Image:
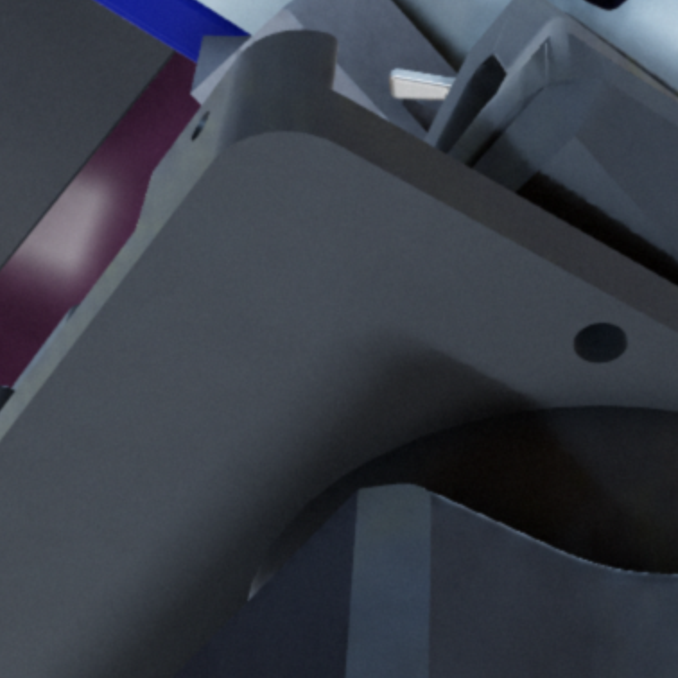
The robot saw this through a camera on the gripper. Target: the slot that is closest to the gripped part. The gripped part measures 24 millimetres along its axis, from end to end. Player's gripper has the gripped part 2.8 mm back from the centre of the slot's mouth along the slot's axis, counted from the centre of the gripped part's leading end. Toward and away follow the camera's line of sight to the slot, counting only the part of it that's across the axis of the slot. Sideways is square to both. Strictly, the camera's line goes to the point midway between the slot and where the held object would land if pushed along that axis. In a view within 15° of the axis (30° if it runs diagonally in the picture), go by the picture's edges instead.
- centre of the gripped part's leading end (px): (442, 127)
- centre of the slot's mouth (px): (464, 146)
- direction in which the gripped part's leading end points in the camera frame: [-0.58, 0.45, 0.68]
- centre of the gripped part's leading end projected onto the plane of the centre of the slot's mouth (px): (431, 135)
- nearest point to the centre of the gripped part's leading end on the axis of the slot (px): (475, 138)
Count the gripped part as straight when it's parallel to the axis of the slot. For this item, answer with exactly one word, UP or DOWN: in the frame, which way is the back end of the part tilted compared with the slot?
UP
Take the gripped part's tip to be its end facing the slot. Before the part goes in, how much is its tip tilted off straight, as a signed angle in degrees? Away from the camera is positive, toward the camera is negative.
+5°
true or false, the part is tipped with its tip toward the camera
false
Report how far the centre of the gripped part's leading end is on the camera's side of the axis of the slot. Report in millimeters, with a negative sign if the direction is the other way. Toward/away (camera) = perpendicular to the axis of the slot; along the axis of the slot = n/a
4.8
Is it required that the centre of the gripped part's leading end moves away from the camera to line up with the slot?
yes
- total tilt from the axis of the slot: 5°
